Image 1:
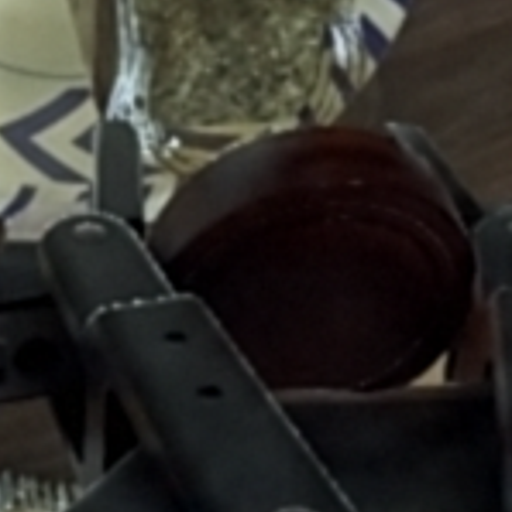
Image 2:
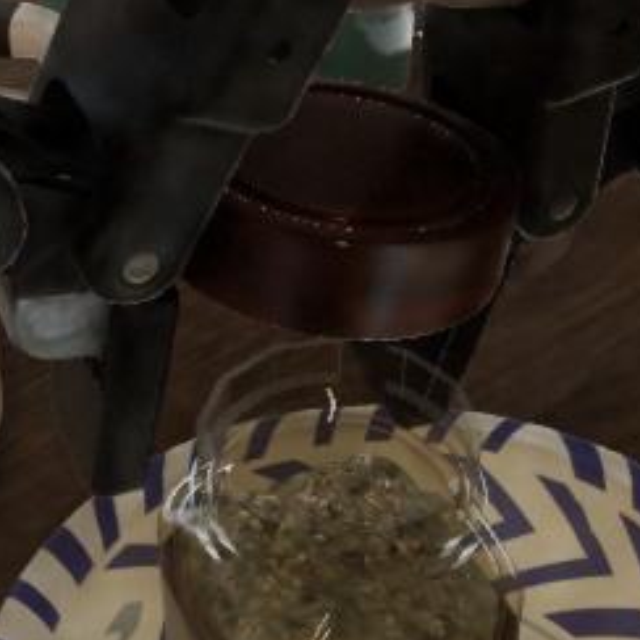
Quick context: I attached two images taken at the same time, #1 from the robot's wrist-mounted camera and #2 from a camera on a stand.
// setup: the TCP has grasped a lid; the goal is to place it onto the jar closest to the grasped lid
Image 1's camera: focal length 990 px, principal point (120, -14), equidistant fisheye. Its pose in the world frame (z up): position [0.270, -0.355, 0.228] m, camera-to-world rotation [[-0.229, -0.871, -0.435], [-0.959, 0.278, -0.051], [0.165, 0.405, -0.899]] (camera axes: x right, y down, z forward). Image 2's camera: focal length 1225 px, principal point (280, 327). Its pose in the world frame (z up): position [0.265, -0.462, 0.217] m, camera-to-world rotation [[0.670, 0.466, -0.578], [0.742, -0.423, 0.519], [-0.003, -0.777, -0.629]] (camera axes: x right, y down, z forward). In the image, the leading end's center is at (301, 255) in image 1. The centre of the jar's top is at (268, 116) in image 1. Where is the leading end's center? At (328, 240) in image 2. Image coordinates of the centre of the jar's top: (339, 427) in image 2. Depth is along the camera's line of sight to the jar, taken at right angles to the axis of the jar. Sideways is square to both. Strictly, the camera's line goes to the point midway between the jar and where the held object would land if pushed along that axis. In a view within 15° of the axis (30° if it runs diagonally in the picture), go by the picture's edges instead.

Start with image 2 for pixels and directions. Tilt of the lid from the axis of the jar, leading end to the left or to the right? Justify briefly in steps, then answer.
Leading end at (328, 240)
10 mm back along its center line: (340, 168)
If it were straight, that would be at (330, 170)
The difference has a component of 10.3 px to the right
At about 8.51 px/mm, that's 10.3 / 8.51 = 1.2 mm
Its tail end leans asin(1.2 / 10) = 7° that way, so its leading end points to the left
Answer: Left
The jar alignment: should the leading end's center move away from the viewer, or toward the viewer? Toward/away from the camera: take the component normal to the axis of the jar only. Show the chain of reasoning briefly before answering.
Image 2: leading end at (328, 240), jar at (339, 427)
Image 1: leading end at (301, 255), jar at (268, 116)
Let g be the gap along the axis, d the offset away from image 2's camera, and s the offset to the right in image 2
s ≈ -2.1 mm
In image 2 it looks 22.6 mm out along the axis: 0.72 g + 0.69 d + 0.01 s = 22.6
In image 1 it looks -5.3 mm across the axis (right is positive): -0.87 d - 0.49 s = -5.3
Solving: g = 24.4 mm, d = 7.3 mm
Answer: Toward
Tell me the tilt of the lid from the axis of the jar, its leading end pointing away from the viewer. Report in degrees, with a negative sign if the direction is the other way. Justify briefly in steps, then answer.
If it were straight, the lid would be seen about 55° from end-on
It's seen about 60° from end-on
Its tail end leans 60 - 55 = 5° away from the viewer, so its leading end points toward the viewer
Answer: -5
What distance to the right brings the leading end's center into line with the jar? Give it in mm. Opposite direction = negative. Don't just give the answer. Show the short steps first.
Leading end at (328, 240), jar at (339, 427)
Gap along the axis ≈ 24.3 mm
Pushed straight on, it lands at (324, 388)
Its miss has a component of 16.0 px to the left
Scale that way ≈ 7.55 px/mm
Offset = 16.0 / 7.55 = 2.1 mm
Answer: 2.1
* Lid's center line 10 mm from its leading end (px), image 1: (314, 304)
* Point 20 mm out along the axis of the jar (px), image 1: (311, 192)
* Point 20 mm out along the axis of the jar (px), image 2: (343, 305)
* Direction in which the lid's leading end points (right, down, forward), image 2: [-0.12, 0.82, 0.56]
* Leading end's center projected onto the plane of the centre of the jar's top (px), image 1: (252, 157)
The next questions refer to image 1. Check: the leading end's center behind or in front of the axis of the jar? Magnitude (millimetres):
5.6 mm behind
